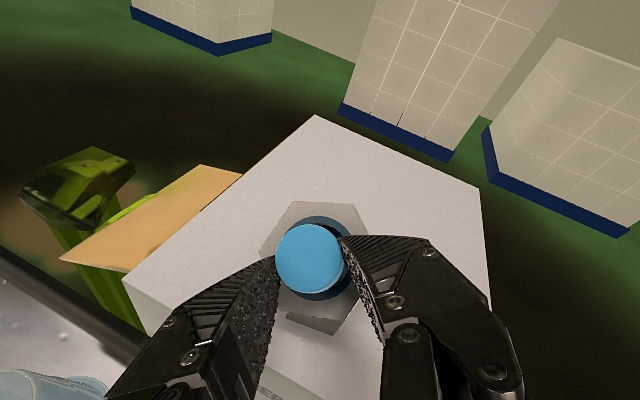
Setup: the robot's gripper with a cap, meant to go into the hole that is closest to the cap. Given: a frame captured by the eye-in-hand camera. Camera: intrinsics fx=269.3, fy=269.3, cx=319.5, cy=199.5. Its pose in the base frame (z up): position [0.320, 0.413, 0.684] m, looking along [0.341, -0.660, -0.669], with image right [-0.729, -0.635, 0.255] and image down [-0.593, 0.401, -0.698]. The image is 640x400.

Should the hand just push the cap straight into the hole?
No. Tilt the cap's rear end 5 deg down in the image and 8 deg away from the camera, pivoting on its leading end. Then push it straight in.
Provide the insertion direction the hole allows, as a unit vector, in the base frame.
[0.00, -0.70, -0.71]
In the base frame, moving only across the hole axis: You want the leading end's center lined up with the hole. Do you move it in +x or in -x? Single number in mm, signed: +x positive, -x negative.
+1.8
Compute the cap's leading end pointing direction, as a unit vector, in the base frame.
[0.06, -0.59, -0.81]
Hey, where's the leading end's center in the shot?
(312, 259)
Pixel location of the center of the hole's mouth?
(315, 256)
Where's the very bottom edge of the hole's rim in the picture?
(314, 292)
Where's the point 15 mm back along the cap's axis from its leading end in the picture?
(307, 257)
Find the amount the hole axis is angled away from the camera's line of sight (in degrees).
16 deg
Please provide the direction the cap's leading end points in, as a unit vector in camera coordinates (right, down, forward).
[0.12, 0.29, 0.95]
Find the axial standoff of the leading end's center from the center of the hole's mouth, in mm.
9.9 mm
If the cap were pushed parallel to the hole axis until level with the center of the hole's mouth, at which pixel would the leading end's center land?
(317, 259)
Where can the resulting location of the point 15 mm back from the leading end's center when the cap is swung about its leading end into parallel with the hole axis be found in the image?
(303, 259)
